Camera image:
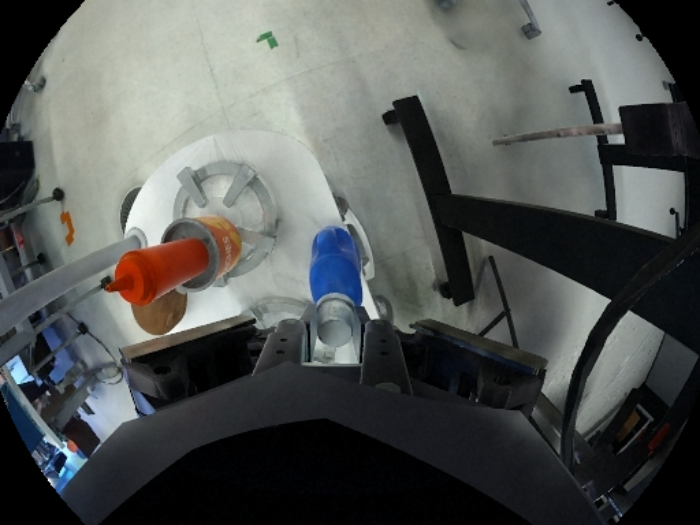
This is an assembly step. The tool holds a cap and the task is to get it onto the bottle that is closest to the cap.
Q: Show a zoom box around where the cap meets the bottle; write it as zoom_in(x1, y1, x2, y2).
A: zoom_in(270, 250, 410, 390)
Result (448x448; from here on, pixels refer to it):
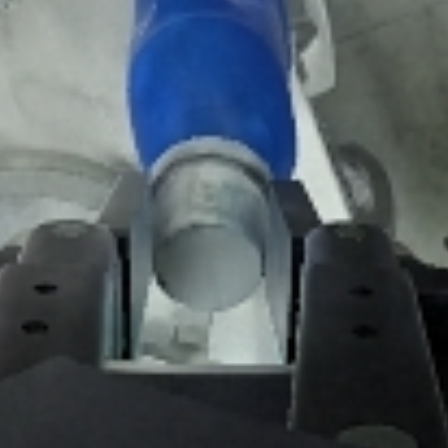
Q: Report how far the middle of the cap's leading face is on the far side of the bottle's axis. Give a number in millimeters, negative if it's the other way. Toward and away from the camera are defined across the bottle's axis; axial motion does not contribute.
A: 0.2
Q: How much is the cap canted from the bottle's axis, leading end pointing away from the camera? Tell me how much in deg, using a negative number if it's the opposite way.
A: -4
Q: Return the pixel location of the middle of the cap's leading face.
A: (210, 194)
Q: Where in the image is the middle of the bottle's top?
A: (210, 143)
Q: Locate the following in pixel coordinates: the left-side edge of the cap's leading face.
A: (145, 194)
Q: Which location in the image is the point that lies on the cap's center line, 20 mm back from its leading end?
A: (208, 255)
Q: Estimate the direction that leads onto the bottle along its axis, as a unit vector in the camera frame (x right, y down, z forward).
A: [-0.05, -0.29, 0.95]
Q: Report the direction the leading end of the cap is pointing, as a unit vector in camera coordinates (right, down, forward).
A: [-0.03, -0.35, 0.93]
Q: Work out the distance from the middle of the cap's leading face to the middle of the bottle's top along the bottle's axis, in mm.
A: 23.4 mm
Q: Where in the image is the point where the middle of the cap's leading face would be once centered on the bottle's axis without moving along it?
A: (210, 193)
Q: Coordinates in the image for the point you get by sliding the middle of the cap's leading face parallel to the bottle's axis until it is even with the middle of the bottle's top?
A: (210, 144)
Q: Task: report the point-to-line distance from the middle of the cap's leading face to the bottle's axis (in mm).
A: 0.2 mm
